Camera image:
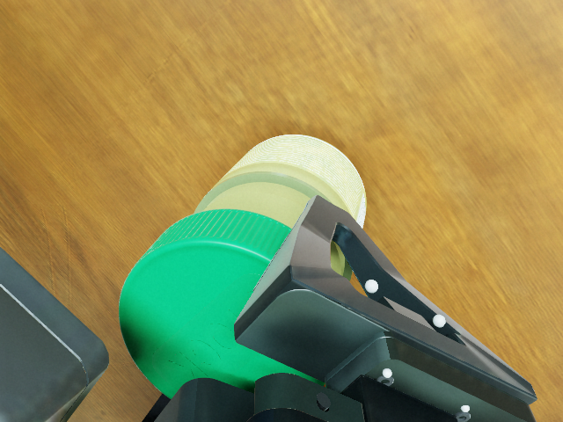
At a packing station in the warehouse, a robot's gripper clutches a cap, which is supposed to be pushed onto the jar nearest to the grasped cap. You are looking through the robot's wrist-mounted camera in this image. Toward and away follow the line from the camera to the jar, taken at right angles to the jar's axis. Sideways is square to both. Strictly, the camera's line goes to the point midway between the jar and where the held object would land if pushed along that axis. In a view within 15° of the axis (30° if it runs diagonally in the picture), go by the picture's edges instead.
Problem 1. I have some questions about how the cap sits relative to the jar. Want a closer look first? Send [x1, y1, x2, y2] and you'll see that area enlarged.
[90, 82, 430, 422]
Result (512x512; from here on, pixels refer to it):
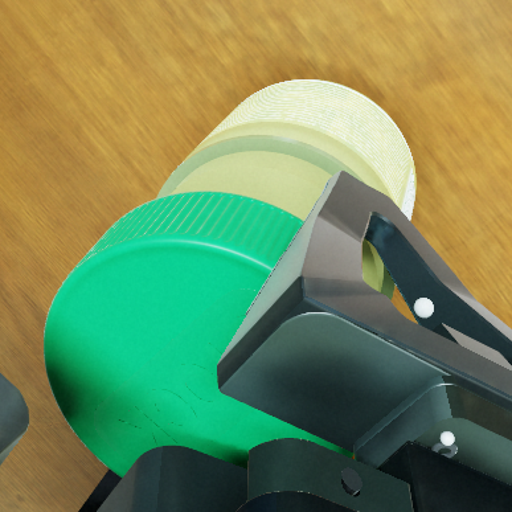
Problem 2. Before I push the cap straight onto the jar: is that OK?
Yes. It's lined up and straight, so guide it straight on.
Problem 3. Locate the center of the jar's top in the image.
[257, 279]
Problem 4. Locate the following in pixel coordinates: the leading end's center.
[226, 332]
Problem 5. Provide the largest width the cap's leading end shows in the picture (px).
310 px
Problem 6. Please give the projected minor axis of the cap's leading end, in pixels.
249 px
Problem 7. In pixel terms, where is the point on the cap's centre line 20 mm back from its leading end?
[196, 389]
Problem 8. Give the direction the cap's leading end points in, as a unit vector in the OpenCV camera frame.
[0.22, -0.40, 0.89]
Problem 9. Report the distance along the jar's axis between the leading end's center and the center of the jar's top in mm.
24.0 mm
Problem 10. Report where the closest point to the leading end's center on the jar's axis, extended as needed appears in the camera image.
[228, 332]
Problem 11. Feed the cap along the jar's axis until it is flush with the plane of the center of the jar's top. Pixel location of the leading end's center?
[256, 278]
